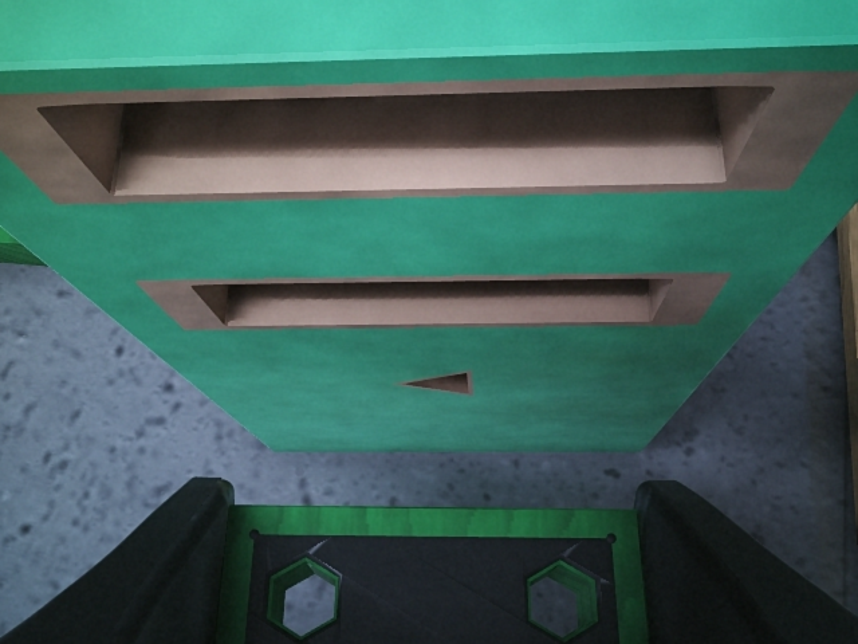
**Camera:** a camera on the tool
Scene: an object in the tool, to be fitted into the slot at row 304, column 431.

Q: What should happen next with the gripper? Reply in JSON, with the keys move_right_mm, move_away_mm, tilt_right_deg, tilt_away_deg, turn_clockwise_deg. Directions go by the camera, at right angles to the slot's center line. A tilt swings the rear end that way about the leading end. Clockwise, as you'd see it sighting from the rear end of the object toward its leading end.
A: {"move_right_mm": -0.5, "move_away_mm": -25.3, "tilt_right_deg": 0, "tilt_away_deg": 5, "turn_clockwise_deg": -5}
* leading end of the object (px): [432, 516]
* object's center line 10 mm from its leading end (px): [431, 589]
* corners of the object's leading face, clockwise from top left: [227, 504], [638, 508], [616, 528], [245, 524]
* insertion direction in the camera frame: [0.01, -0.94, 0.34]
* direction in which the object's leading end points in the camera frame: [0.01, -0.91, 0.41]
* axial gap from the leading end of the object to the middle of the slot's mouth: 2.31 cm
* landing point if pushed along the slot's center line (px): [434, 362]
